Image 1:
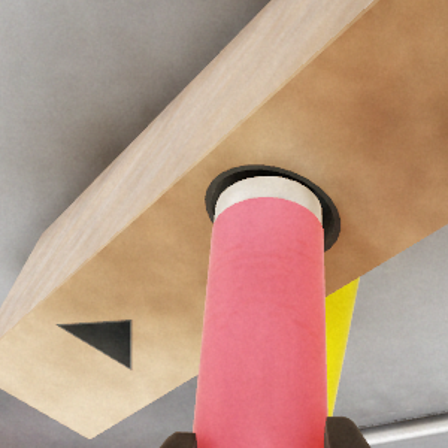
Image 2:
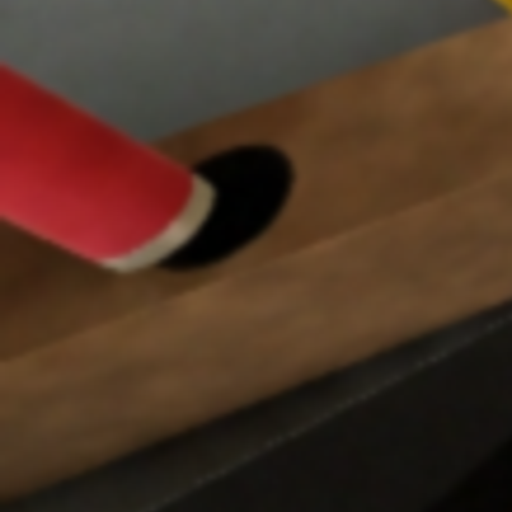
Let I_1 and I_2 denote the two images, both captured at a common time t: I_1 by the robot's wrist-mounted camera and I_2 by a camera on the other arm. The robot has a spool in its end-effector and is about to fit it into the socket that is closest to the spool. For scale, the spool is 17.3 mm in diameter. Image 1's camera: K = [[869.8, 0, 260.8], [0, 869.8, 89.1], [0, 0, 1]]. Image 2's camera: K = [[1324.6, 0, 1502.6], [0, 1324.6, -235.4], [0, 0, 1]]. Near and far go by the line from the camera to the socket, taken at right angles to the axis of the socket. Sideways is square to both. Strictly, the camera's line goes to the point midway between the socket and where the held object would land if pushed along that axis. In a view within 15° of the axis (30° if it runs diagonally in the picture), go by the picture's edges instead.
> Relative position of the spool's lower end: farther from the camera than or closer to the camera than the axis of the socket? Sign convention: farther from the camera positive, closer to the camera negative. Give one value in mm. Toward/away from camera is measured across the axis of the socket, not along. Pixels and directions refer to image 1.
-6.3
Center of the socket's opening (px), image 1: [271, 214]
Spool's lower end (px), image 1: [268, 210]
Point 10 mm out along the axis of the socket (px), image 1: [257, 261]
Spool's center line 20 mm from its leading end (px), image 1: [264, 317]
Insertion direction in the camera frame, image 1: [0.24, -0.63, 0.74]
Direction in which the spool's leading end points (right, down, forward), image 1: [0.03, -0.66, 0.75]
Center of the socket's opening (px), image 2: [219, 205]
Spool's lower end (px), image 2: [163, 226]
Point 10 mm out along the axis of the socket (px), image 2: [178, 184]
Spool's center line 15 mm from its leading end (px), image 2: [87, 185]
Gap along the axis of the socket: 4.5 mm
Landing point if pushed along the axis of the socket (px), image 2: [182, 234]
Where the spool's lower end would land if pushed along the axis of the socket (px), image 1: [275, 189]
